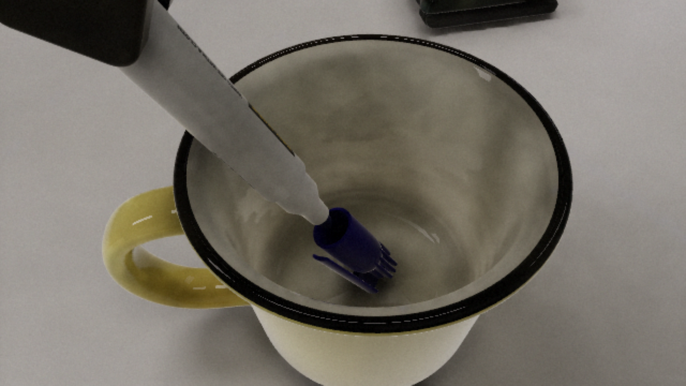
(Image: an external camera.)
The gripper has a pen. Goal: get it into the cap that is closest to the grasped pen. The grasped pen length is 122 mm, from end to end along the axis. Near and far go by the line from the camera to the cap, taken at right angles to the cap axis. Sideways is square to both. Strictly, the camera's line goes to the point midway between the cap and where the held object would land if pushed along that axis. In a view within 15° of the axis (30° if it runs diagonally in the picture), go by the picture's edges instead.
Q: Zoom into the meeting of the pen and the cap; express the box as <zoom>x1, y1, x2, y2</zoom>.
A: <zoom>260, 170, 370, 280</zoom>
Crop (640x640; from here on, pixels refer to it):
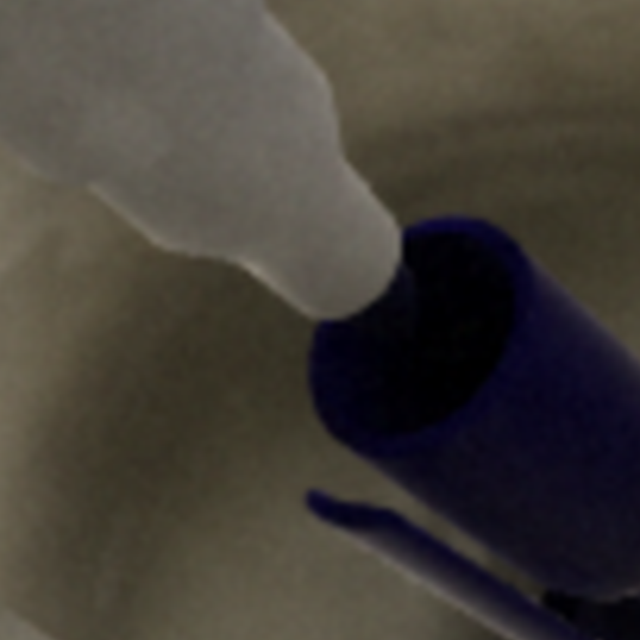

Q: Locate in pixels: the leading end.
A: (409, 326)

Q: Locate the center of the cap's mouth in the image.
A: (416, 331)

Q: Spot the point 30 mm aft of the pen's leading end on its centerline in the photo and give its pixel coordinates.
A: (115, 35)

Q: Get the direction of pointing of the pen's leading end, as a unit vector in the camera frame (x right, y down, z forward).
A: [0.45, 0.53, 0.72]

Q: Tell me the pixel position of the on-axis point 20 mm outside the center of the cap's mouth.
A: (212, 164)

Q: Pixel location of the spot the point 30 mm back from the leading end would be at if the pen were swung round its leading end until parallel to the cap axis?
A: (79, 56)

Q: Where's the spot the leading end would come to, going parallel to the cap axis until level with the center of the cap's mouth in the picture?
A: (416, 332)

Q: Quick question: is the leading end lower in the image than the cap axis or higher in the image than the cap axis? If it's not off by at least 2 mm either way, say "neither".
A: neither

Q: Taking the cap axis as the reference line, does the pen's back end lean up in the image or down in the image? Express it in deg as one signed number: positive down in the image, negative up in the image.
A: -3.6

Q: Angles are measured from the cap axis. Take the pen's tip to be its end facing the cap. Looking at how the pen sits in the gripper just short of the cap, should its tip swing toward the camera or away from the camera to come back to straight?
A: Its tip should swing 1.9° toward the camera.

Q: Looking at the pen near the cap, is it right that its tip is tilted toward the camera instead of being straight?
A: No
